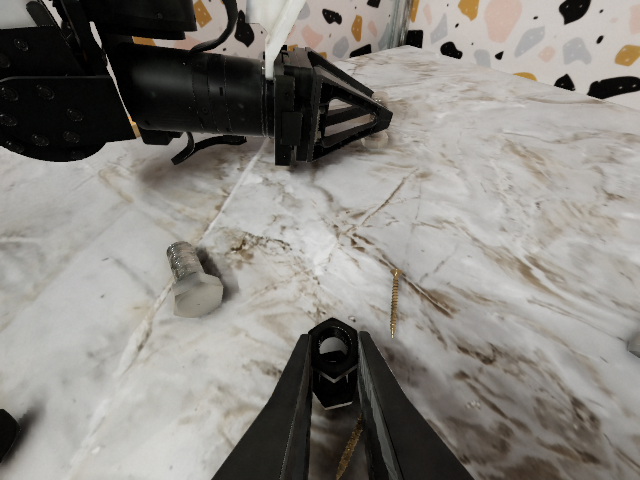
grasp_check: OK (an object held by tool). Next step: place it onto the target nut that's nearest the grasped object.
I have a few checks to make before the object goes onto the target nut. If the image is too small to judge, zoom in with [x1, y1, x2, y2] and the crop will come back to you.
[220, 290, 380, 450]
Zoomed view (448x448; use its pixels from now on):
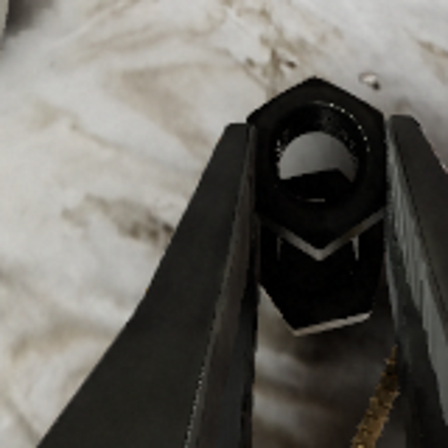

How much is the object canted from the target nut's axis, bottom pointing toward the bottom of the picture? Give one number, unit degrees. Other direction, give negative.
-1.9

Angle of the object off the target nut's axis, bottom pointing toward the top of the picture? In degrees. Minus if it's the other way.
1.9

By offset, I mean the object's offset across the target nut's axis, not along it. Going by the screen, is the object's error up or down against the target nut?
The error is up on the screen.

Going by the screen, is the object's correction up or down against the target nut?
The correction is down on the screen.

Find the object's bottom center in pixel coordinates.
x=317, y=174

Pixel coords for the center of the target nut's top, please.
x=316, y=243

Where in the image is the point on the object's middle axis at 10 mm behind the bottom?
x=316, y=158

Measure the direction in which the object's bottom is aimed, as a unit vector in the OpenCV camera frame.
[0.05, 0.61, 0.79]

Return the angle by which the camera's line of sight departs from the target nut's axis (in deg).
9.5

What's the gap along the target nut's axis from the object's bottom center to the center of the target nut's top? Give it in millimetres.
Hard to tell from nearly end-on: roughly 0 to 8 mm. A look from the side would help.

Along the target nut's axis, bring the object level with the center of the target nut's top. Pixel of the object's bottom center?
x=316, y=182
